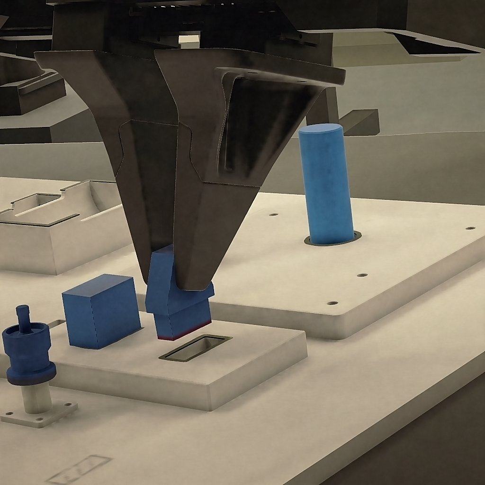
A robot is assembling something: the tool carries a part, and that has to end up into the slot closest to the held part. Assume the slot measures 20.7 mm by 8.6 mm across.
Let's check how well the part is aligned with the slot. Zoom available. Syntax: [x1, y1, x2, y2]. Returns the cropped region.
[120, 220, 290, 390]
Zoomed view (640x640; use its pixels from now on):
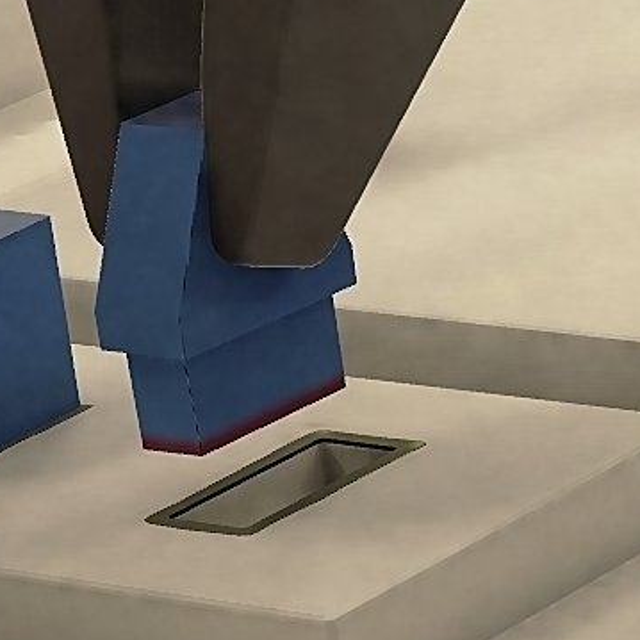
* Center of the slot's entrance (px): [283, 482]
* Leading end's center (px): [244, 419]
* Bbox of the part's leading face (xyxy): [140, 381, 347, 458]
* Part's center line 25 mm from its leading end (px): [201, 126]
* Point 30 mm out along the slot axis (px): [236, 133]
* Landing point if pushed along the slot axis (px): [254, 488]
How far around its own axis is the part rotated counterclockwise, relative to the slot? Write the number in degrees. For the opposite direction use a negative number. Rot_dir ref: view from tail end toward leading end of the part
-0.8
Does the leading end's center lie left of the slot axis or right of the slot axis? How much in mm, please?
Left, 2.5 mm
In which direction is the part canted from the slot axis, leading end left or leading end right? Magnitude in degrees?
Right, 0.6°
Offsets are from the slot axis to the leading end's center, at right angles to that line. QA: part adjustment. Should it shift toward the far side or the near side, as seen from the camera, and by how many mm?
Far side, 0.7 mm
